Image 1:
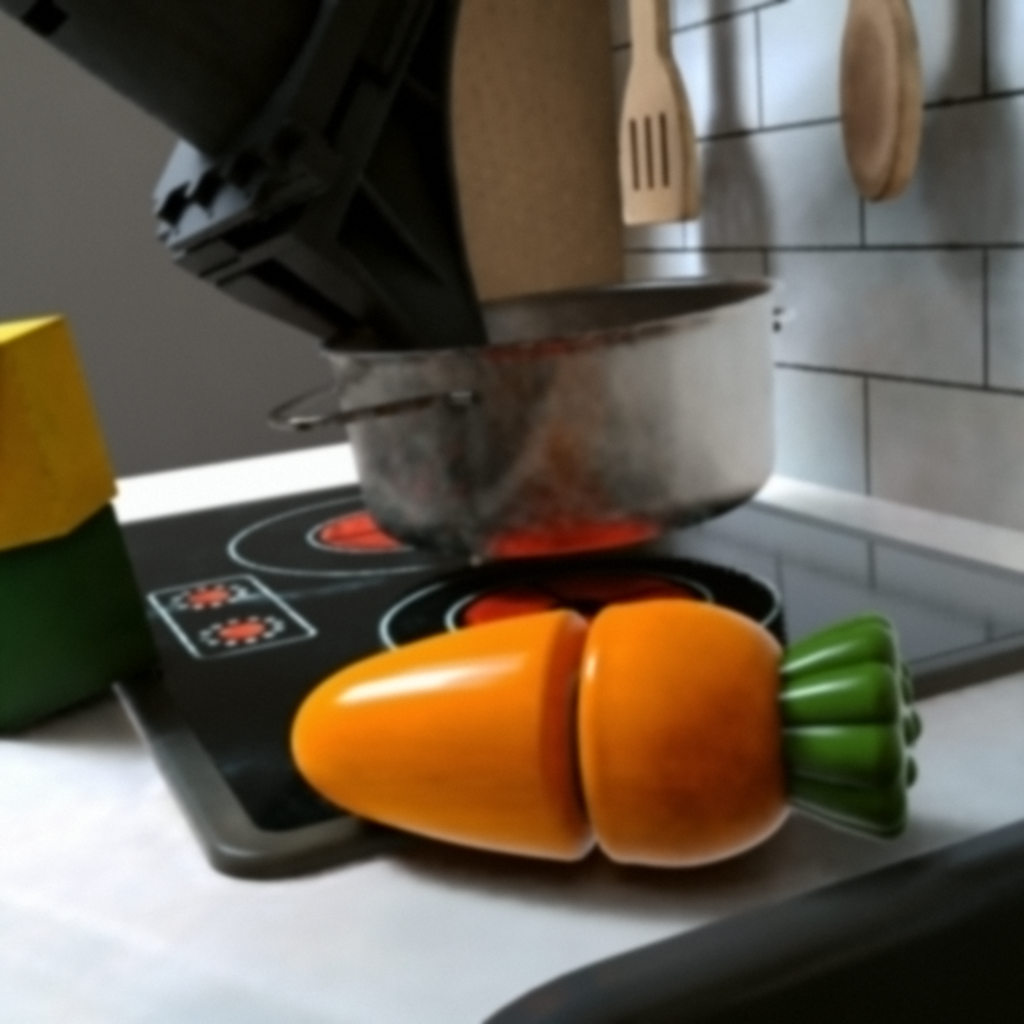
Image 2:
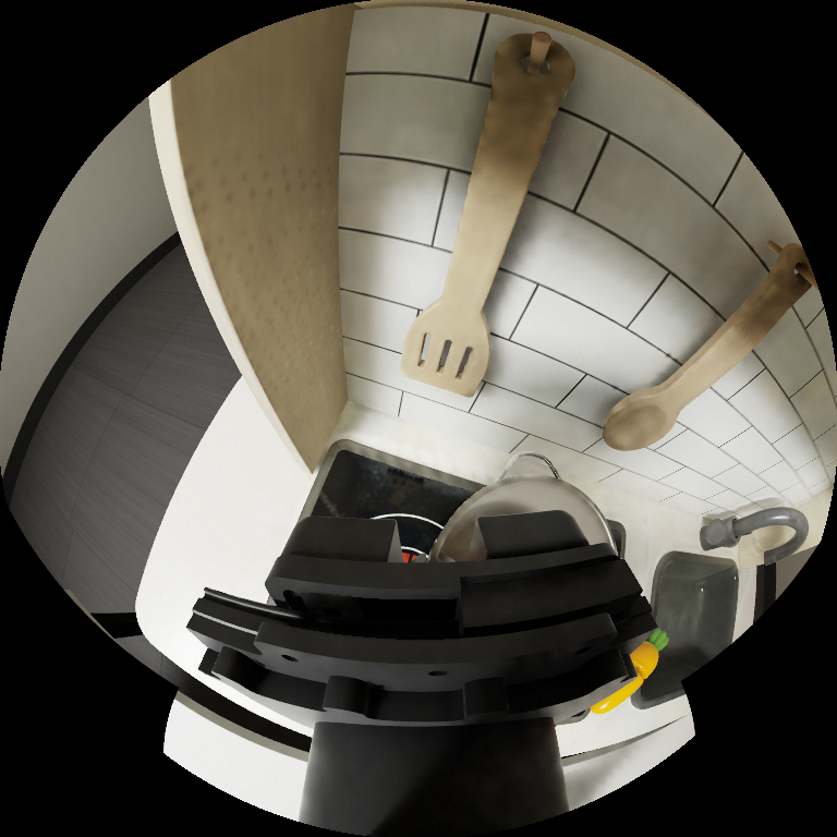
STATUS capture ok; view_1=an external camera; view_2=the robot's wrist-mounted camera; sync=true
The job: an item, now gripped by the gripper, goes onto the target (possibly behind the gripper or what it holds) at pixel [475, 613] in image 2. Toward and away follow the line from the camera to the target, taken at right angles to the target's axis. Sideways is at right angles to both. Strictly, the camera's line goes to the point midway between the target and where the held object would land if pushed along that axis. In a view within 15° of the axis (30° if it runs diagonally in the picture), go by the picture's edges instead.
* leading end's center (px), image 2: (500, 577)
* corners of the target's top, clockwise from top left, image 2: (339, 447), (622, 531), (583, 715), (257, 662)
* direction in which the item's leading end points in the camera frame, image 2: [-0.13, 0.44, 0.89]
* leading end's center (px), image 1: (572, 504)
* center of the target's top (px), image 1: (465, 563)
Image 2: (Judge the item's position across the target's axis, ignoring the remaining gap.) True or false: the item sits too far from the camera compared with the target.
True
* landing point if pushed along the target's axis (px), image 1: (575, 548)
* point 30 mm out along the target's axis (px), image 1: (454, 453)
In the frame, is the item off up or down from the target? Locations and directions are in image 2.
up
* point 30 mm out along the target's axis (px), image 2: (491, 620)
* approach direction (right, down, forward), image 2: [-0.14, 0.48, 0.87]
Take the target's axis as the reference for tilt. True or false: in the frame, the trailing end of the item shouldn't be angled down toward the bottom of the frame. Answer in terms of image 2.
True
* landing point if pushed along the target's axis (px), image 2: (494, 577)
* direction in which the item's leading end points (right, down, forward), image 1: [0.13, 0.96, 0.24]
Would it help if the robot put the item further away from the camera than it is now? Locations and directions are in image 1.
No
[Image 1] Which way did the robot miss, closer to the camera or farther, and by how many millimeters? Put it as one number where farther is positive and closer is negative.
+6 mm
